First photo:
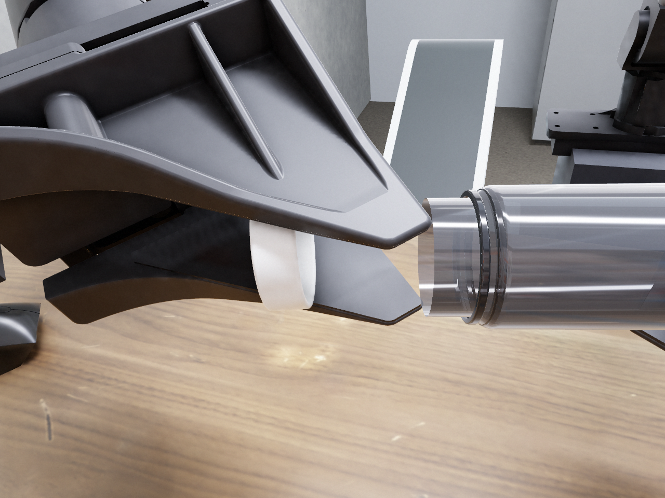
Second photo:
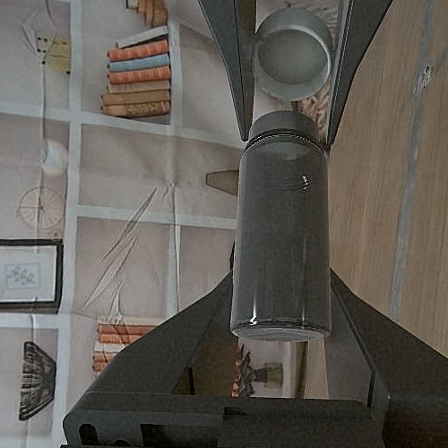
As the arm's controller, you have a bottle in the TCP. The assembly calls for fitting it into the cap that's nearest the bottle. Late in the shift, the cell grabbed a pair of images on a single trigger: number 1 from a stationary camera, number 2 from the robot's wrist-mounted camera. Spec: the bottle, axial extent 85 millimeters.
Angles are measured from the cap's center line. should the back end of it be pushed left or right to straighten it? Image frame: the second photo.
left

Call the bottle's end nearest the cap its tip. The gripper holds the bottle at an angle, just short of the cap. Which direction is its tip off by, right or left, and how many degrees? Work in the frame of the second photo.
Left, 4 degrees

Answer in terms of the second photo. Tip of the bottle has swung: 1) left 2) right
1

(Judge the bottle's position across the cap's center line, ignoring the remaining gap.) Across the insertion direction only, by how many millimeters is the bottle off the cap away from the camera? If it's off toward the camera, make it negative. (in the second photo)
+7.8 mm

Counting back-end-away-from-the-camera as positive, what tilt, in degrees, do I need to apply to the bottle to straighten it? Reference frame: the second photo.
-2 degrees
